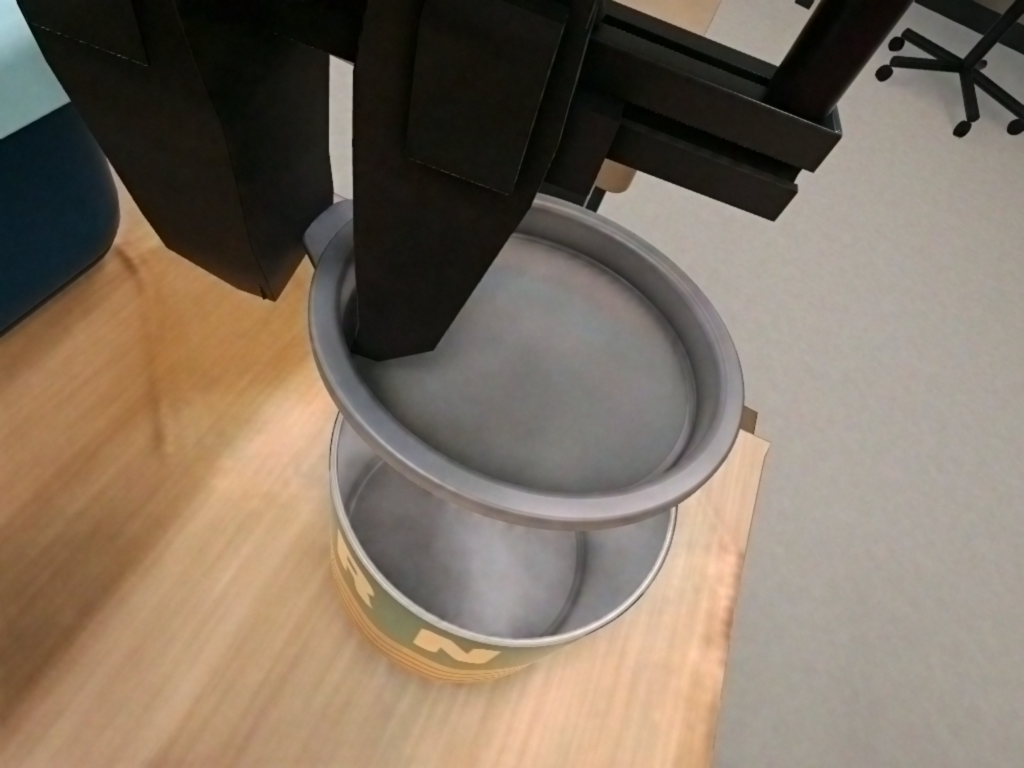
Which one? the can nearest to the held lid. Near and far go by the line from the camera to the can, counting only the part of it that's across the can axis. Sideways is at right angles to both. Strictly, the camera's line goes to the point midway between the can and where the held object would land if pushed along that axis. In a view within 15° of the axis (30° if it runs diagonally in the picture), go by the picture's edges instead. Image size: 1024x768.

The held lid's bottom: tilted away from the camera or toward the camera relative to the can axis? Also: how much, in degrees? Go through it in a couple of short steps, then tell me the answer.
Bottom at (525, 353)
10 mm back along its center line: (544, 310)
If it were straight, that would be at (543, 315)
The difference has a component of 5.2 px away from the camera
At about 4.96 px/mm, that's 5.2 / 4.96 = 1.0 mm
Its top leans asin(1.0 / 10) = 6° that way, so its bottom points toward the camera
So: Toward, 6°
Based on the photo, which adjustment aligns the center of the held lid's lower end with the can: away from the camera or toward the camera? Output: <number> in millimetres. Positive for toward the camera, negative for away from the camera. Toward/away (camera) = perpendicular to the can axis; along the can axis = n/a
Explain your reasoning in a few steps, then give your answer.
Bottom at (525, 353), can at (514, 455)
Gap along the axis ≈ 19.4 mm
Pushed straight in, it lands at (498, 412)
Its miss has a component of 30.8 px away from the camera
Scale that way ≈ 4.64 px/mm
Offset = 30.8 / 4.64 = 6.6 mm
So: 6.6
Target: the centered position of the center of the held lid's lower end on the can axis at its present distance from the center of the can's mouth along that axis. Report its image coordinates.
(545, 401)
